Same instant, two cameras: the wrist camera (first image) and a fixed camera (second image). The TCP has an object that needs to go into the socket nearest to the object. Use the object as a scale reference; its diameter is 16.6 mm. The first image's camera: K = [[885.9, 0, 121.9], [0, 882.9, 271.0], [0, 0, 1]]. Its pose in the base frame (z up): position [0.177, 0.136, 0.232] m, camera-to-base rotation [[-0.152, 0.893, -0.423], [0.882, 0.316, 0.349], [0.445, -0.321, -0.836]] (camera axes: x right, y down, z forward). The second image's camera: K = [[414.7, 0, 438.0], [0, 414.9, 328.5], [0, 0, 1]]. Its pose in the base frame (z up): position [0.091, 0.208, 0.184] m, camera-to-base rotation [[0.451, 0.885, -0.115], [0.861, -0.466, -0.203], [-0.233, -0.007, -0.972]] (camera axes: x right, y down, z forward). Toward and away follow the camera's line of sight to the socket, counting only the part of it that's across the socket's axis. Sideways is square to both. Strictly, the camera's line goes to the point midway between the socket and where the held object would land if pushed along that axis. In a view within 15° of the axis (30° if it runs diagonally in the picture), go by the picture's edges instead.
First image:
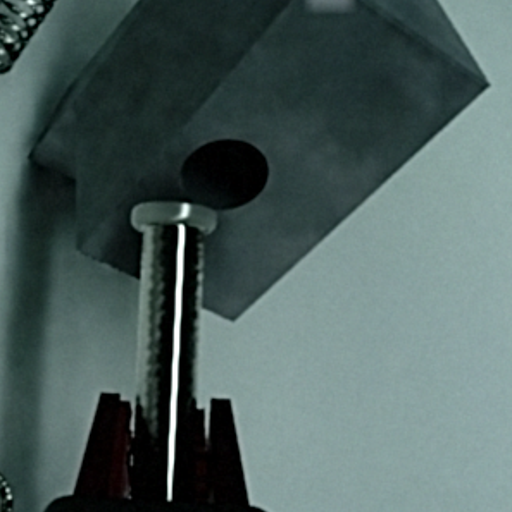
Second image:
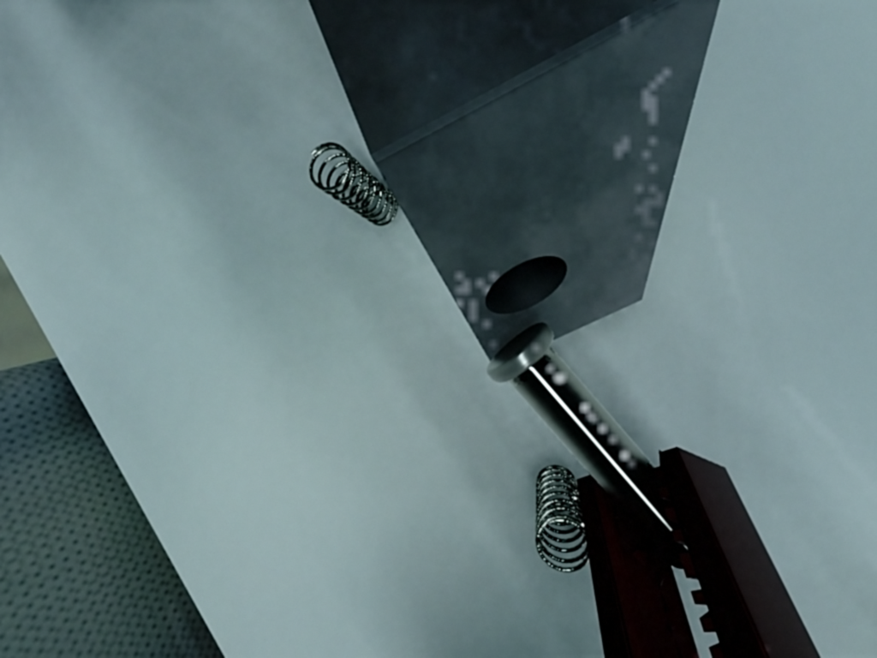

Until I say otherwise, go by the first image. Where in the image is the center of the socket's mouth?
(223, 176)
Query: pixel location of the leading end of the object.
(174, 210)
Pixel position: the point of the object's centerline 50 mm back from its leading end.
(163, 468)
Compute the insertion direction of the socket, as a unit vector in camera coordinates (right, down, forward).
[-0.04, -0.69, 0.72]
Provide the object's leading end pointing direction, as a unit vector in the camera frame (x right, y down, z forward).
[0.05, -0.99, 0.16]
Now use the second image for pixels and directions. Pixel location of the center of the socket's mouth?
(526, 287)
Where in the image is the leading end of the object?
(513, 346)
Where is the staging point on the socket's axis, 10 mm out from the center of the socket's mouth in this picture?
(548, 326)
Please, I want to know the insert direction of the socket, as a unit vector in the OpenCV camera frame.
[-0.32, -0.81, 0.49]
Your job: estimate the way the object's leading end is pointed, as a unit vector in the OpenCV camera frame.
[-0.66, -0.75, -0.05]
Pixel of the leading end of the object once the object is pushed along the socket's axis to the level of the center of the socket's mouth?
(500, 318)
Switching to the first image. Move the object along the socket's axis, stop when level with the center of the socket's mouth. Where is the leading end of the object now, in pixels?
(171, 187)
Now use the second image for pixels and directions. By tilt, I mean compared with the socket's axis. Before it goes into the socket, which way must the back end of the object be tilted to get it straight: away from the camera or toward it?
The back end must be tilted 35° toward the camera.
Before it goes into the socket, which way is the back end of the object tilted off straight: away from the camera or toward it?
The back end is tilted 35° away from the camera.
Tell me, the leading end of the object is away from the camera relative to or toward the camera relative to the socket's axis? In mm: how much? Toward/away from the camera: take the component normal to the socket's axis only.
away, 7.3 mm
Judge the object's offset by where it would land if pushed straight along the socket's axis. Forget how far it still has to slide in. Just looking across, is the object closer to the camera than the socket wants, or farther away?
farther away
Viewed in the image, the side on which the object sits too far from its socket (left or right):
Left
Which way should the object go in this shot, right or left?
It should go right.
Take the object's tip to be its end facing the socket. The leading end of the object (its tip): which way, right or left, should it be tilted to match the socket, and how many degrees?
Right, 13°
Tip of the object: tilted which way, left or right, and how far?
13° to the left
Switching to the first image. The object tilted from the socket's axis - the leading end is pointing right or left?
right
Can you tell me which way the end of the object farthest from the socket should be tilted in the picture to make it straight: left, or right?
Right
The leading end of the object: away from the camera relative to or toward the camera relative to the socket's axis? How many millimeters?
away, 0.5 mm
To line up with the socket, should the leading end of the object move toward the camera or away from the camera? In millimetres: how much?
toward, 0.5 mm
